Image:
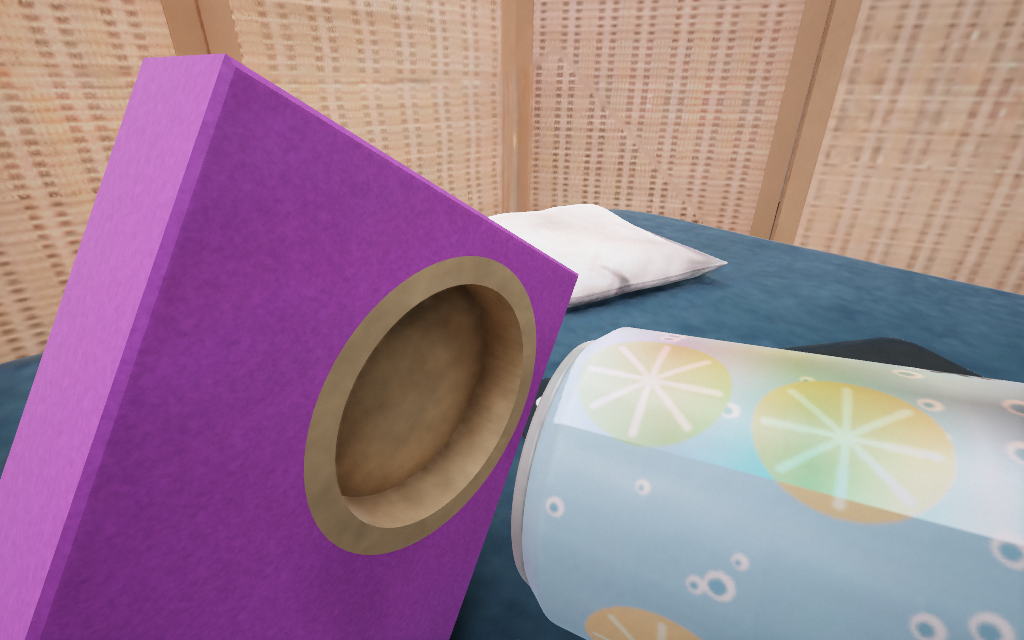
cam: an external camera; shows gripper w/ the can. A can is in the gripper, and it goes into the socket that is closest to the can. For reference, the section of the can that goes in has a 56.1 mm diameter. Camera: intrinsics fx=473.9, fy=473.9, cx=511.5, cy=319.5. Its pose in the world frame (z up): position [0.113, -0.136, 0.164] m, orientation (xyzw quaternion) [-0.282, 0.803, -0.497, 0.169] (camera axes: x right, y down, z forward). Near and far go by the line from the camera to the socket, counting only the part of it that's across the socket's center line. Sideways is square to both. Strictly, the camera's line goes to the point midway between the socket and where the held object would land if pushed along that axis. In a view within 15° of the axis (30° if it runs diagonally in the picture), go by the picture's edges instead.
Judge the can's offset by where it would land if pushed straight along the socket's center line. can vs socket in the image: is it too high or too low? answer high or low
high
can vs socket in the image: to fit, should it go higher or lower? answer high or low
low
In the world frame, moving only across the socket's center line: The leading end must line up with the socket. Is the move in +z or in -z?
-z
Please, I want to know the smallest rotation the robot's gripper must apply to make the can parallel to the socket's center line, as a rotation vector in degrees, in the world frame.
[0, -6, -7]
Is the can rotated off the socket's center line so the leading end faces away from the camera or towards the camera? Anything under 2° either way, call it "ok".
ok
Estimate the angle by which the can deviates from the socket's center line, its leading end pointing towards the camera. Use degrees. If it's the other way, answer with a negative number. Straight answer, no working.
0
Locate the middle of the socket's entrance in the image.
(447, 406)
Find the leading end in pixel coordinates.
(571, 457)
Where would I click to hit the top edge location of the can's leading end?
(603, 347)
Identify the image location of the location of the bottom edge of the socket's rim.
(381, 527)
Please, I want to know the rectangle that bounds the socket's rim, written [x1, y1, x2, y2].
[335, 284, 522, 527]
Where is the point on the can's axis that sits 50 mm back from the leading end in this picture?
(875, 554)
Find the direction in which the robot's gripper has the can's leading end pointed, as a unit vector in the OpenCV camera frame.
[-0.85, -0.14, 0.50]
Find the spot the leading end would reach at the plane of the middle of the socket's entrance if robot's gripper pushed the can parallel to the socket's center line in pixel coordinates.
(450, 394)
